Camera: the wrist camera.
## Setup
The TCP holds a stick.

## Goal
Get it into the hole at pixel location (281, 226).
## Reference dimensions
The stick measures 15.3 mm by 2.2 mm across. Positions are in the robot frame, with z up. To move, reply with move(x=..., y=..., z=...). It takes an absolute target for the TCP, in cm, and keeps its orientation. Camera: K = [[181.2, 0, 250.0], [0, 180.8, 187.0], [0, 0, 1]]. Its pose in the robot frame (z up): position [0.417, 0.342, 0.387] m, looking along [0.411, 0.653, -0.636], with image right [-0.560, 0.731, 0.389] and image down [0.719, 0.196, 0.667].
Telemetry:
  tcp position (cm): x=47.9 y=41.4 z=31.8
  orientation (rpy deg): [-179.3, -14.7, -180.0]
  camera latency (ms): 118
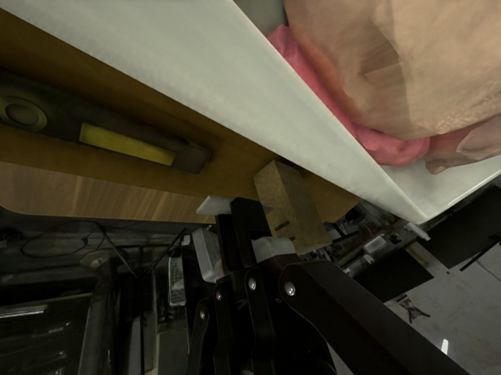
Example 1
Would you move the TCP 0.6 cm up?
move(x=47.9, y=41.4, z=32.4)
